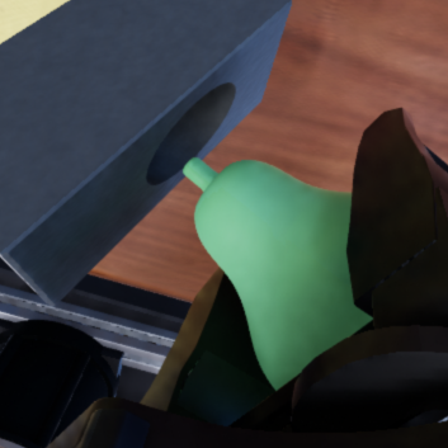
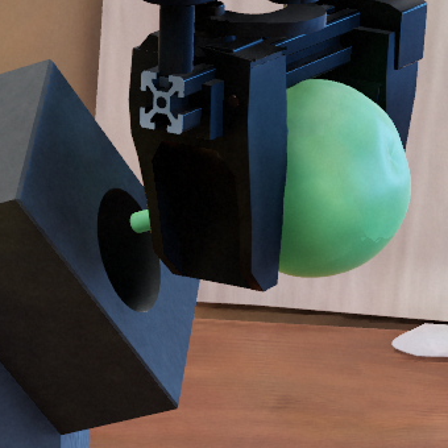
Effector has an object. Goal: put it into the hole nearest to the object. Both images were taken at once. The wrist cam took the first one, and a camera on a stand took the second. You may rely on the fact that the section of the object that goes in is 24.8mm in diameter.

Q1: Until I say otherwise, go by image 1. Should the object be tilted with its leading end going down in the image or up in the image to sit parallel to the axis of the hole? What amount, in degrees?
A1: 0°
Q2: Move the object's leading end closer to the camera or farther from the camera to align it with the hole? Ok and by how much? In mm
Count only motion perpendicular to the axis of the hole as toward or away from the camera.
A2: farther, 3 mm
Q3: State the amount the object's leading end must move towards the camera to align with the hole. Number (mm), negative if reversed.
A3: -3
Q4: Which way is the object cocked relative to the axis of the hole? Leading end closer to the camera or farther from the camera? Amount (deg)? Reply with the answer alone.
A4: closer, 1°
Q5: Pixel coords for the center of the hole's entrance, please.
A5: x=193, y=134
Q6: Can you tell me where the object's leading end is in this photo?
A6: x=188, y=163
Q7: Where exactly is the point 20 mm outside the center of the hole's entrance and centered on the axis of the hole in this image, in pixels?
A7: x=266, y=194
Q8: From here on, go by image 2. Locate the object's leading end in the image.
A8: x=133, y=223
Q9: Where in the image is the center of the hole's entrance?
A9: x=129, y=250
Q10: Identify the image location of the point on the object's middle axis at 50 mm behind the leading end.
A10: x=346, y=169
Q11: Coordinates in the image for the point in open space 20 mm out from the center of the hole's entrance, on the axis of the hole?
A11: x=211, y=228
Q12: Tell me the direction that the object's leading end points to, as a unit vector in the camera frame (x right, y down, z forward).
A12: [-0.87, 0.23, 0.44]
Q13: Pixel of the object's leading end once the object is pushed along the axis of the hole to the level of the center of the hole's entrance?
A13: x=116, y=228
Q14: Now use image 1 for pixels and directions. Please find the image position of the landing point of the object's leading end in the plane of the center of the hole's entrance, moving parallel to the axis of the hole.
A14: x=173, y=151
